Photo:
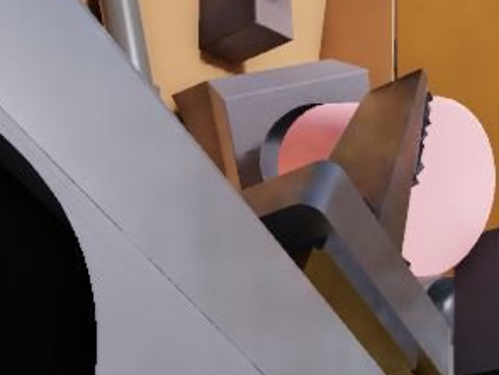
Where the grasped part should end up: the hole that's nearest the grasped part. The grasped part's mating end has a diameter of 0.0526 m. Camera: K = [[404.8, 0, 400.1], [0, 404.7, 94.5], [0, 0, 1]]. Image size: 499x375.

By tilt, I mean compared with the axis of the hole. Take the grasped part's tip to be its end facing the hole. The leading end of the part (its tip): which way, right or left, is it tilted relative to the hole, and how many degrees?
Left, 4.4°
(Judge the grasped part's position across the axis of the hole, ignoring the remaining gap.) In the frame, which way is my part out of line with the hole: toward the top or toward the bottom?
top
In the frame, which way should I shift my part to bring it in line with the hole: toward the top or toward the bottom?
bottom
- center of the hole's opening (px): [313, 153]
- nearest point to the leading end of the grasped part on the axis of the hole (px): [333, 171]
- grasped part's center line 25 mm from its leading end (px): [360, 167]
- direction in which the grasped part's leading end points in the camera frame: [-0.59, 0.01, 0.81]
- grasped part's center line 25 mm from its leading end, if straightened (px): [357, 178]
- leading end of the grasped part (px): [333, 159]
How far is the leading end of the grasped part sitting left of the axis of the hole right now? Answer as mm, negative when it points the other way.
0.1
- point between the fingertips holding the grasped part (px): [443, 171]
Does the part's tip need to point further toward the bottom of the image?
No
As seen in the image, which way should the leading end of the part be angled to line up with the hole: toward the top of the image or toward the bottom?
top
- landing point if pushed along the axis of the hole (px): [312, 142]
